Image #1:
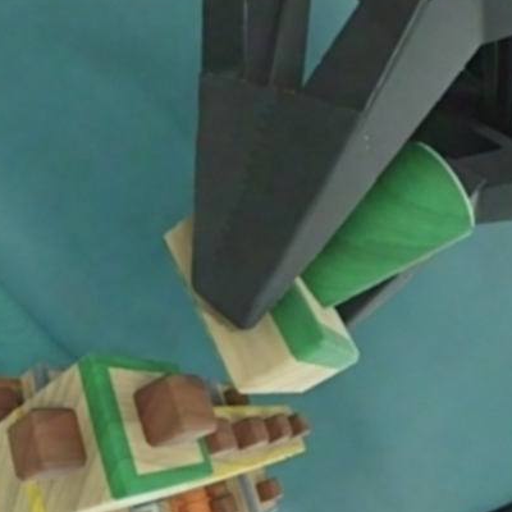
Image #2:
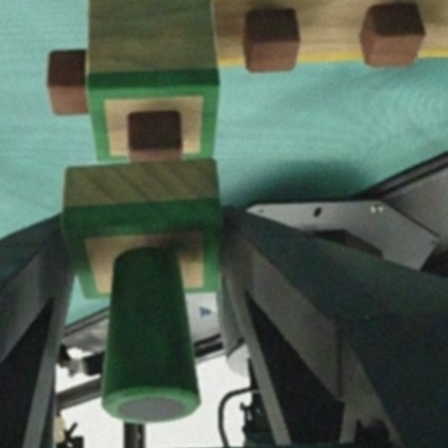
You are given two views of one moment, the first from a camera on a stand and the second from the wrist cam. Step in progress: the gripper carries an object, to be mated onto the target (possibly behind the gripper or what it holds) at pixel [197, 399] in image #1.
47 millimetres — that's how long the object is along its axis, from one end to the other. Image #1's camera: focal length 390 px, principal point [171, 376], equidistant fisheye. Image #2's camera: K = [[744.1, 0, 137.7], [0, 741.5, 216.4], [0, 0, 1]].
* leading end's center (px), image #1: [237, 321]
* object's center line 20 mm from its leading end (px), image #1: [323, 264]
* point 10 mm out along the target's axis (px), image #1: [235, 379]
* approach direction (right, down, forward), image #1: [-0.73, 0.42, 0.54]
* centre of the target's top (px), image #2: [155, 164]
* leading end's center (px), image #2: [144, 202]
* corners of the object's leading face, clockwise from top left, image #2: [62, 163], [216, 153], [215, 235], [84, 243]
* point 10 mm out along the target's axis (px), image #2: [157, 199]
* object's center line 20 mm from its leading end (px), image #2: [147, 281]
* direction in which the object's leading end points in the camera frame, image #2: [-0.02, -0.84, 0.55]
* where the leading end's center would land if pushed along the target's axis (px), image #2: [143, 142]
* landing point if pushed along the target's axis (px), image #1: [175, 358]
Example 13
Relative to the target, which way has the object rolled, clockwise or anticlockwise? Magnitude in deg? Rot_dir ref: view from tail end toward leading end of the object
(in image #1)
2.1 degrees anticlockwise
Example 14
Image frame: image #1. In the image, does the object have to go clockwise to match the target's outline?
Yes.
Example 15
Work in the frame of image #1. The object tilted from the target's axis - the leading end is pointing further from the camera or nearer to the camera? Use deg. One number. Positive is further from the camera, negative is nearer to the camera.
-1.3
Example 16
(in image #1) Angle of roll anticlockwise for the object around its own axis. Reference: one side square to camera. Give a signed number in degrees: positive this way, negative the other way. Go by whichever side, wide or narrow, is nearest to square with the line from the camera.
-22.1
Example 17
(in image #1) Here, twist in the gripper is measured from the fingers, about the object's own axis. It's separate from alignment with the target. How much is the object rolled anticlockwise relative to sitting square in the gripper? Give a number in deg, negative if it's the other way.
2.0
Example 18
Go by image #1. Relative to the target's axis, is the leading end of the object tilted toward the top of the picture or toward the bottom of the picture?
down
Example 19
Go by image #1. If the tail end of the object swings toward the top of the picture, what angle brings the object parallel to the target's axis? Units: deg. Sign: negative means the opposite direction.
-3.1
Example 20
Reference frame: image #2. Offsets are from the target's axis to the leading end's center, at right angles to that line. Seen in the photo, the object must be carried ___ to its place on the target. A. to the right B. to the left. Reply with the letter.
A
